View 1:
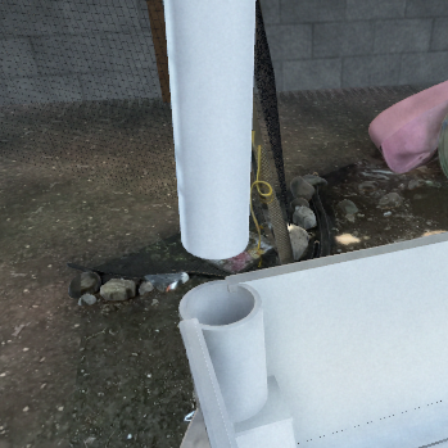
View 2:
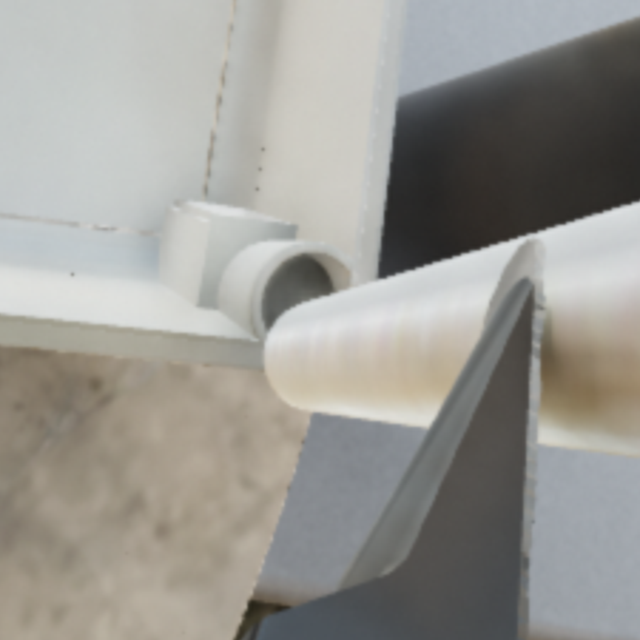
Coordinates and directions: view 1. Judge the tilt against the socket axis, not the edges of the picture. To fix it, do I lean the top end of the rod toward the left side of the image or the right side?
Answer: Left side
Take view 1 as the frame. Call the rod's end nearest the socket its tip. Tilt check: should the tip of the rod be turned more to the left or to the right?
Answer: right
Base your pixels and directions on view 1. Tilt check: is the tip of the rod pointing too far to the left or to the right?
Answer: left
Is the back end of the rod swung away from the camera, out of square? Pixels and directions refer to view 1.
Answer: No
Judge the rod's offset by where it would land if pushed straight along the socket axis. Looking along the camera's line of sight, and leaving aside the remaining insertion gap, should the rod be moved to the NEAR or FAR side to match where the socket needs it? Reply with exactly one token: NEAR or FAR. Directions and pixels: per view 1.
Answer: NEAR
